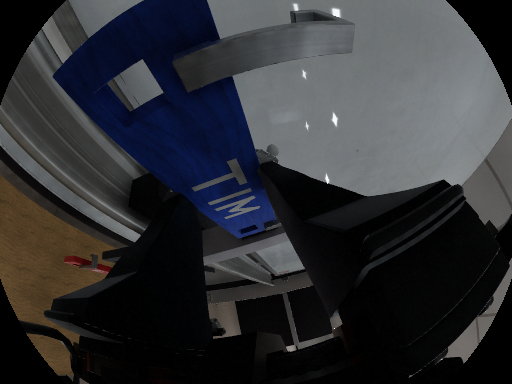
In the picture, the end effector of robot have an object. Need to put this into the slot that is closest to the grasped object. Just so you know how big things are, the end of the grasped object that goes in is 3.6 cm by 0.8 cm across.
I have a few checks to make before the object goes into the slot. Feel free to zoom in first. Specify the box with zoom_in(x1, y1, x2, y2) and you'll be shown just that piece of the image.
zoom_in(150, 90, 320, 260)
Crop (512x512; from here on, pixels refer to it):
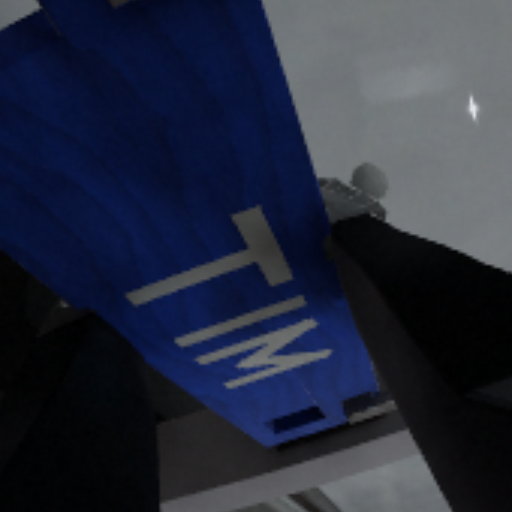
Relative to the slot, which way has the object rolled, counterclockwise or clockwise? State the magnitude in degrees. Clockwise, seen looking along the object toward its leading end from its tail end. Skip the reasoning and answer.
0°
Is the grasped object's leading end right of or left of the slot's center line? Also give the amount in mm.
4 mm right
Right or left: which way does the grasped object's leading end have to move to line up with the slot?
Left
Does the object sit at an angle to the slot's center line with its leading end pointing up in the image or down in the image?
Up
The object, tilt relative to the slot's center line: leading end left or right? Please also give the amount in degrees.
2° left
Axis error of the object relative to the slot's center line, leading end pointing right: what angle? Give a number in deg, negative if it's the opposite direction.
-2
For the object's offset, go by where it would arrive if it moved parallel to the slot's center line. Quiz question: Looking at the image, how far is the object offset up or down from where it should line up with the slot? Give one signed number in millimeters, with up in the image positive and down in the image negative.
-5 mm
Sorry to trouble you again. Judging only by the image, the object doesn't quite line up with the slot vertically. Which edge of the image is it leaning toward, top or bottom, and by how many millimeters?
Bottom, 5 mm
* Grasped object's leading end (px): (321, 416)
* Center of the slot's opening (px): (321, 420)
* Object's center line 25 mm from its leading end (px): (303, 393)
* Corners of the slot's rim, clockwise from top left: (261, 422), (374, 385), (385, 417), (268, 454)
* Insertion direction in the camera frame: [0.21, 0.47, 0.86]
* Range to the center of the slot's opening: 18.4 cm
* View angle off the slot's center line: 21°
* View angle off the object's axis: 17°
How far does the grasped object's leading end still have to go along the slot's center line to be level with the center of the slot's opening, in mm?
Hard to tell at this size: probably 6 to 26 mm. A closer look would help.
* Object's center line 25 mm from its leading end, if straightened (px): (300, 386)
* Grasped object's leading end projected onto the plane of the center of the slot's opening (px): (333, 434)
